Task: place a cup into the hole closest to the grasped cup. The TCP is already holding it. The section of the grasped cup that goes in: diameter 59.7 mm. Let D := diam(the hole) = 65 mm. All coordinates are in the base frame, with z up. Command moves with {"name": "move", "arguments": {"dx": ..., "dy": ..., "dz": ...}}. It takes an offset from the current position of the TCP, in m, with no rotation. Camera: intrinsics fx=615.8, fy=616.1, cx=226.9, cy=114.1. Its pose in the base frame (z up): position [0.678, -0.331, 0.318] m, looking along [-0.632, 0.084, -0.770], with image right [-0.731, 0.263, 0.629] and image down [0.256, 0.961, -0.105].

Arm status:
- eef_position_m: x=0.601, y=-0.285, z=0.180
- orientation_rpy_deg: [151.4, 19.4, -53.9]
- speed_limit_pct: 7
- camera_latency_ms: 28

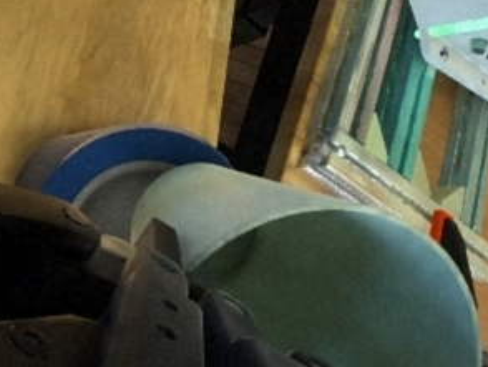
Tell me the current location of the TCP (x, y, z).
x=0.601, y=-0.285, z=0.180
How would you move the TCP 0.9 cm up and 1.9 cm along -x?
{"name": "move", "arguments": {"dx": -0.019, "dy": 0.000, "dz": 0.009}}
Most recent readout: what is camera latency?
28 ms
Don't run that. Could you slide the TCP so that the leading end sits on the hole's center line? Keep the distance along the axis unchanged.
{"name": "move", "arguments": {"dx": 0.019, "dy": 0.002, "dz": -0.013}}
